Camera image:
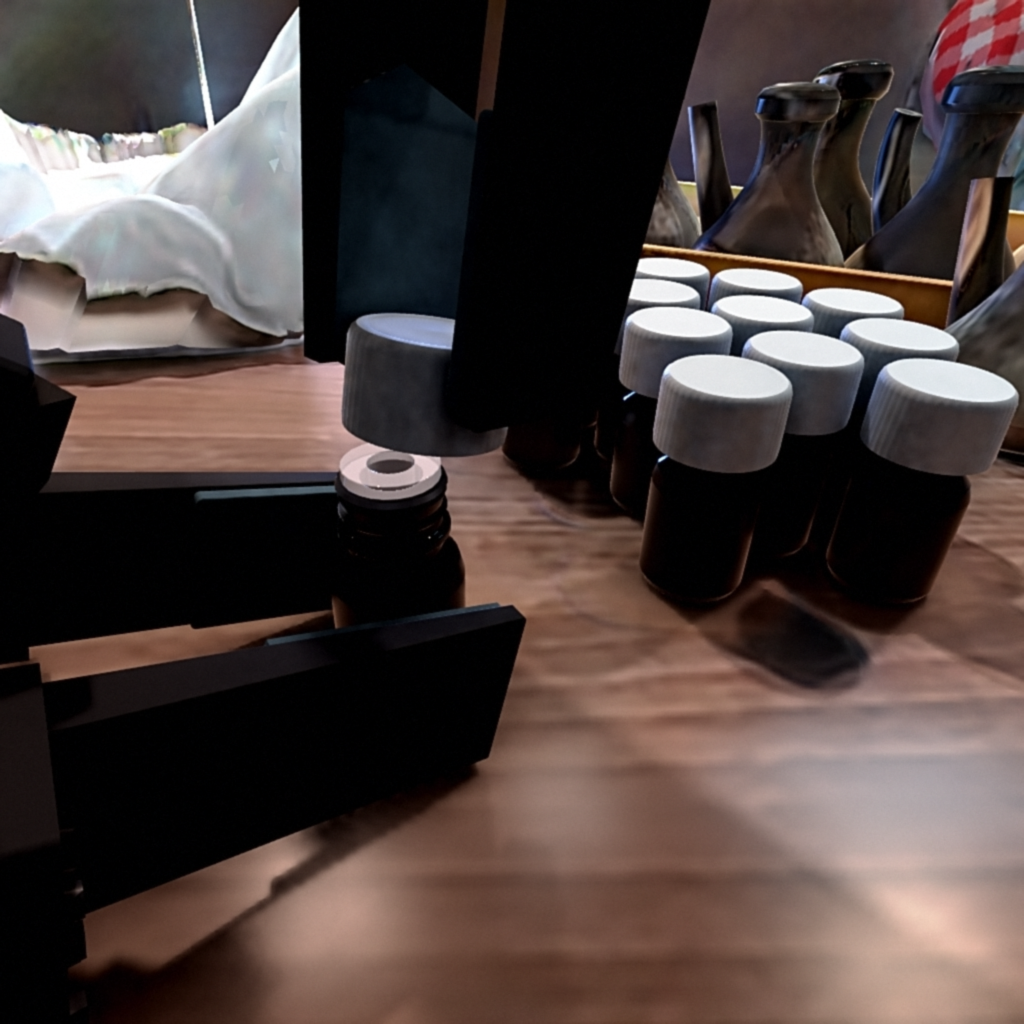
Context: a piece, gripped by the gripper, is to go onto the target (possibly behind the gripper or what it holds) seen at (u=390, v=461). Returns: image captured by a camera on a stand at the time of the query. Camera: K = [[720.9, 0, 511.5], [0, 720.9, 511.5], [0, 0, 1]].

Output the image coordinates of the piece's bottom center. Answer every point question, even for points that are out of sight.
[425, 427]

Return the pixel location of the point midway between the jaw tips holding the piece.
[451, 375]

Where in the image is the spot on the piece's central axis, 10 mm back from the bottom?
[431, 368]

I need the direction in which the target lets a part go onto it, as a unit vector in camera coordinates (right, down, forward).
[-0.03, 0.85, 0.53]

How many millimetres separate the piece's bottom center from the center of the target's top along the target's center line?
5.7 mm

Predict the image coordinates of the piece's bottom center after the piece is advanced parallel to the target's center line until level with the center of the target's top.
[426, 457]

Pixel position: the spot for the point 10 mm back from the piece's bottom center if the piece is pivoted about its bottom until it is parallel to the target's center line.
[422, 370]

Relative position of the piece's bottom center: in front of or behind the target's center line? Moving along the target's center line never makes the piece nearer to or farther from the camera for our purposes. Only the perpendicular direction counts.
Behind

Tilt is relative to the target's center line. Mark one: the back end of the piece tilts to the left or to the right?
right

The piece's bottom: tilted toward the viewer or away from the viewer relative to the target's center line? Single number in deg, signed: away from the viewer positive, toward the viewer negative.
-6.7

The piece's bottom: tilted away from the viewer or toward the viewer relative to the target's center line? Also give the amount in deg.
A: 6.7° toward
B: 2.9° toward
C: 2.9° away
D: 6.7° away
A

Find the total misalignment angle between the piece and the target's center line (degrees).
10.5
